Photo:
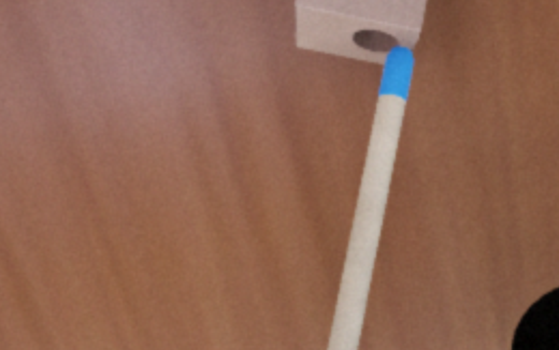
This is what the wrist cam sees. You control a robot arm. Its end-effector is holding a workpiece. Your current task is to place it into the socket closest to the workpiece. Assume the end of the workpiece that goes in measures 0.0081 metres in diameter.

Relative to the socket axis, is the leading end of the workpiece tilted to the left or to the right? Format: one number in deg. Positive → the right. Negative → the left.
1
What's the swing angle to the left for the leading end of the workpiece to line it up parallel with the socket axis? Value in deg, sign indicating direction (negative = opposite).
1
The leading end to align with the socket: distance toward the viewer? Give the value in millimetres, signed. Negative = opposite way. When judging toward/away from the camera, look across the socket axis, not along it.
0.3
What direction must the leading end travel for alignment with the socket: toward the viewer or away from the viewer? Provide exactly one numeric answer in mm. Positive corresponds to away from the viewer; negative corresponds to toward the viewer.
-0.3
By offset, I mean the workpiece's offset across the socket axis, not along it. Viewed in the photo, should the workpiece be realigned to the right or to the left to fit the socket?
Left
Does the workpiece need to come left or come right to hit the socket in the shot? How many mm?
Left, 7.7 mm
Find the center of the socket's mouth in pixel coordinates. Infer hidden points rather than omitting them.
[375, 41]
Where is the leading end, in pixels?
[401, 51]
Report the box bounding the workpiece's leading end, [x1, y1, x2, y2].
[389, 45, 414, 57]
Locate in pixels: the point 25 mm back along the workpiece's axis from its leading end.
[384, 135]
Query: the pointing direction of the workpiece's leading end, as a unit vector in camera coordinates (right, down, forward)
[0.20, -0.97, 0.12]
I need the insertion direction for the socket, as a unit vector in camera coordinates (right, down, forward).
[0.18, -0.98, 0.10]
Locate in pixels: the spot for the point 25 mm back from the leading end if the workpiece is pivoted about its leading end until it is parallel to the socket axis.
[386, 136]
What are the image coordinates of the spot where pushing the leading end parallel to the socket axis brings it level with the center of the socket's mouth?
[402, 46]
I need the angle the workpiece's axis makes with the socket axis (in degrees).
2
